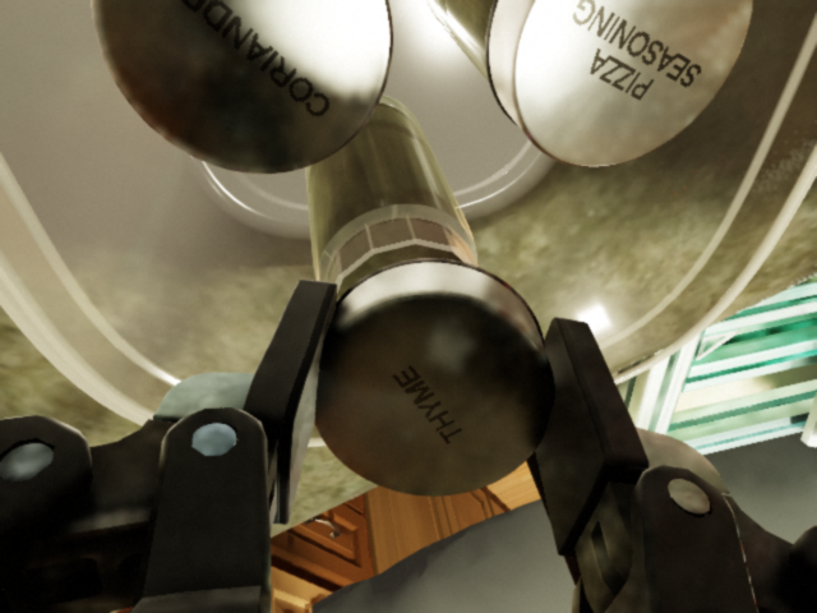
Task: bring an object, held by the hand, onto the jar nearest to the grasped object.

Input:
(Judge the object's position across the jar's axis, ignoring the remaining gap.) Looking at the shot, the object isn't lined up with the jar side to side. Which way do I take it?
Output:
Left
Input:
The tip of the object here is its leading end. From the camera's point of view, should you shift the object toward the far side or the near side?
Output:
The far side
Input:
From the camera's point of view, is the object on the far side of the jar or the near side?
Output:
The near side
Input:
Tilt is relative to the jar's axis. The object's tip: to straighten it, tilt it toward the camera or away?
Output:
Toward, by 19°.
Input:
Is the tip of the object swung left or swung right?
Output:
It's swung right.
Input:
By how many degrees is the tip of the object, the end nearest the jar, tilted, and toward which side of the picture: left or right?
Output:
9° to the right
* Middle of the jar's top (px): (406, 306)
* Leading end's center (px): (431, 363)
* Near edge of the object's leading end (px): (408, 258)
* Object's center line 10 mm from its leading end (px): (430, 391)
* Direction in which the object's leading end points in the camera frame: [0.05, -0.42, 0.91]
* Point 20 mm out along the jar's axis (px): (424, 369)
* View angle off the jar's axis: 43 deg
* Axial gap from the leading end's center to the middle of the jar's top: 22.5 mm
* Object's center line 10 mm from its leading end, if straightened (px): (442, 402)
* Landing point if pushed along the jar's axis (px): (410, 291)
